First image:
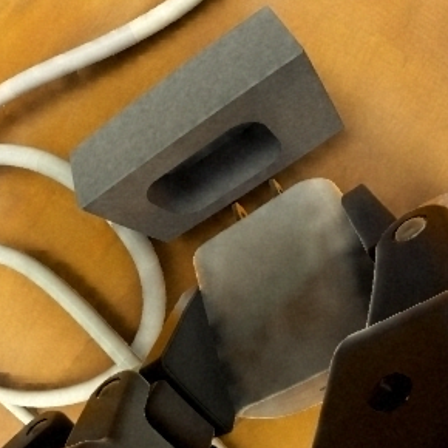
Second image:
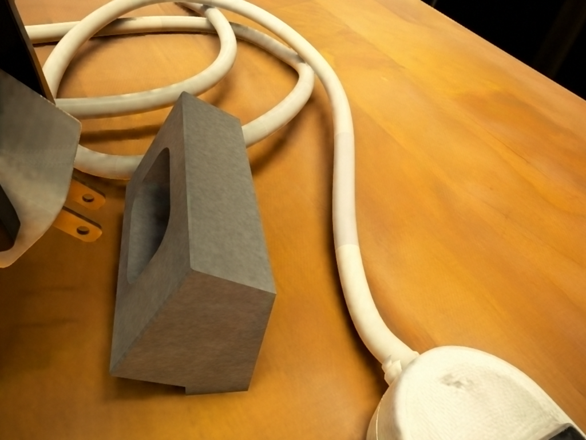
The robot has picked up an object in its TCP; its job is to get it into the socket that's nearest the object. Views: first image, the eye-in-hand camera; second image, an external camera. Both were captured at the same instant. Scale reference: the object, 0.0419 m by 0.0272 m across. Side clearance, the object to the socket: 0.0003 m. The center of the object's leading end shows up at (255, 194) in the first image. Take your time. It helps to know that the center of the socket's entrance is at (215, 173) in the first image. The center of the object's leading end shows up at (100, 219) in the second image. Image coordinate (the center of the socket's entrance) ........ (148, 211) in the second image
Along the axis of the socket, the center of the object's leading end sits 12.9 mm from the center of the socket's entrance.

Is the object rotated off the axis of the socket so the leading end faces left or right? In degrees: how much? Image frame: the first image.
3 degrees right
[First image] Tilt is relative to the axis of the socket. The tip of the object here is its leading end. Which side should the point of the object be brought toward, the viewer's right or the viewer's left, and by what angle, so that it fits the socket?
The viewer's left, 3°
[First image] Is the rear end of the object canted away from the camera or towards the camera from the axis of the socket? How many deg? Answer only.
14 degrees towards
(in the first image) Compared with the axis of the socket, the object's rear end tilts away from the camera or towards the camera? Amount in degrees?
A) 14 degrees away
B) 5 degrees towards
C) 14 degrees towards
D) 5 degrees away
C
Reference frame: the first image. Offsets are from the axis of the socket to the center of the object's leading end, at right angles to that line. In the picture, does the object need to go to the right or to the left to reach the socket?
It needs to go to the left.
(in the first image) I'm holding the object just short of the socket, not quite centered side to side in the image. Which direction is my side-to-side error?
Rightward.
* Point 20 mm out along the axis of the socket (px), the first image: (240, 227)
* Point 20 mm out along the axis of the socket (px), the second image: (79, 187)
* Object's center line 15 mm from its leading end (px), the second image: (48, 191)
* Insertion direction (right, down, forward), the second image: [0.79, 0.32, 0.52]
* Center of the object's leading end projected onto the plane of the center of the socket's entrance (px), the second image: (145, 233)
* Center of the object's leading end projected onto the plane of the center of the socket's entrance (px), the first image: (238, 160)
